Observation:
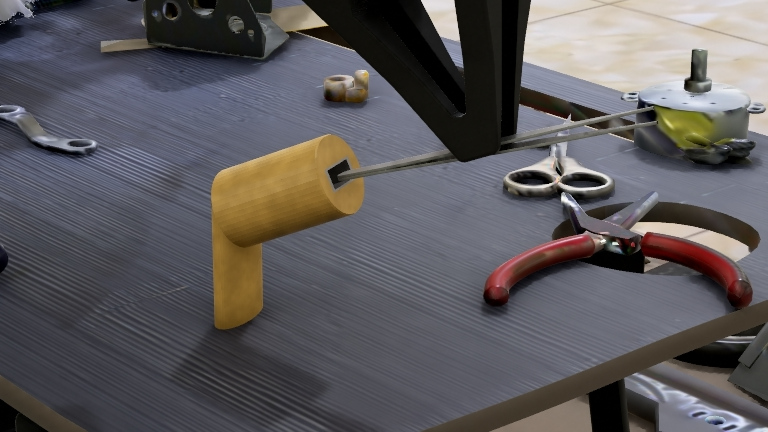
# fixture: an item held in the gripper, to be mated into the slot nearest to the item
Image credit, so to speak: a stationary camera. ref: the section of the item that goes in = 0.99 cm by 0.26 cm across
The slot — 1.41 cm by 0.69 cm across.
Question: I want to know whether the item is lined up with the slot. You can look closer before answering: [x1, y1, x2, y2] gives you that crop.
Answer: [290, 90, 450, 250]
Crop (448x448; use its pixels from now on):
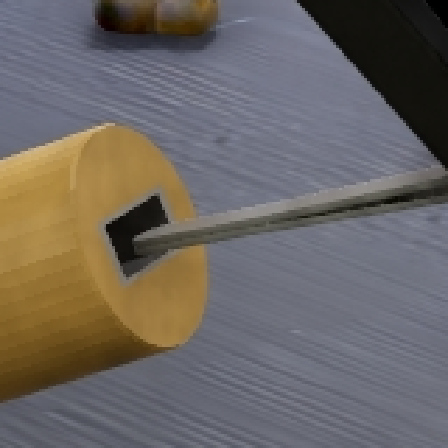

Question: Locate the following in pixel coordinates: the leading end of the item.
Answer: x=142, y=242

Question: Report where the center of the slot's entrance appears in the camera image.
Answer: x=141, y=235

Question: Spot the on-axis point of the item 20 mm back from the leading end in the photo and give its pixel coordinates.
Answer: x=285, y=214

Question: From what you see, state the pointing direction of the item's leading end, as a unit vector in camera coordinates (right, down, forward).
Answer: [-0.85, 0.15, 0.50]

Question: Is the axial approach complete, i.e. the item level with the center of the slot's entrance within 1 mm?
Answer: Yes

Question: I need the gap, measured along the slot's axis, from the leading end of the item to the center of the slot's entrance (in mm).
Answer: 1

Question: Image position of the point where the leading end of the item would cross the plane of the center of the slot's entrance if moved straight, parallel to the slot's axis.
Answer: x=138, y=243

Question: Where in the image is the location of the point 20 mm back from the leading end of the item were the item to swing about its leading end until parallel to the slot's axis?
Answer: x=280, y=197

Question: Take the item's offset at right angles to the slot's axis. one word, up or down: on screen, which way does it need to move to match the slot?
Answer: up

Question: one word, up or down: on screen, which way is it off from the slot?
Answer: down

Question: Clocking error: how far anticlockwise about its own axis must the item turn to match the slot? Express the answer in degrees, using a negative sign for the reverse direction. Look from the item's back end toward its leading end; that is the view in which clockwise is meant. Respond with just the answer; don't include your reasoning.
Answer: +2

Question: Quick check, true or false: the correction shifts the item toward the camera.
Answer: False

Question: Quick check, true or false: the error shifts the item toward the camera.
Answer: True

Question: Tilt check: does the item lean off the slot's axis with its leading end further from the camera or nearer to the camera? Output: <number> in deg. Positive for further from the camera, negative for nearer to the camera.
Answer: 0

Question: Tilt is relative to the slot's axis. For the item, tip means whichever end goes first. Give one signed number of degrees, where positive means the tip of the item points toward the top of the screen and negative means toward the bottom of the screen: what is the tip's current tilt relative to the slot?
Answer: 6

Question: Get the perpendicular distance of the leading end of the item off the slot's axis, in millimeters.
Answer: 2
